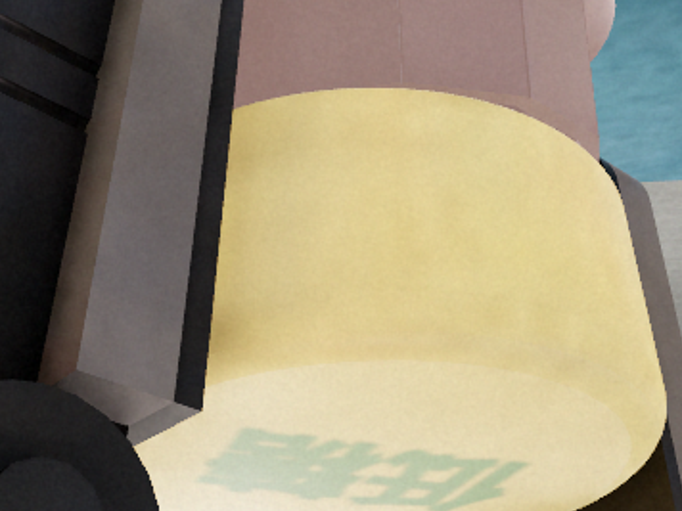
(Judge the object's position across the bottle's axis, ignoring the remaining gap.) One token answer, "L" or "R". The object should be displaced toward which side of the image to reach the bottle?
R
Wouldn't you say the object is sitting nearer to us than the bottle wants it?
Yes
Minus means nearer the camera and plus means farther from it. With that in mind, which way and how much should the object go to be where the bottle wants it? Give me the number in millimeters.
+2 mm
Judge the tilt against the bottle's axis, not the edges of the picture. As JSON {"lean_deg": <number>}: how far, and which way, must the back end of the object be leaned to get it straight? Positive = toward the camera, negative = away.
{"lean_deg": -14}
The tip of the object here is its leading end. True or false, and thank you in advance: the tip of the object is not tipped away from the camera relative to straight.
False
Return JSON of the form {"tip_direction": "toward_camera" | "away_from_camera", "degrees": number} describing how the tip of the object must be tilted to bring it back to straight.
{"tip_direction": "toward_camera", "degrees": 14}
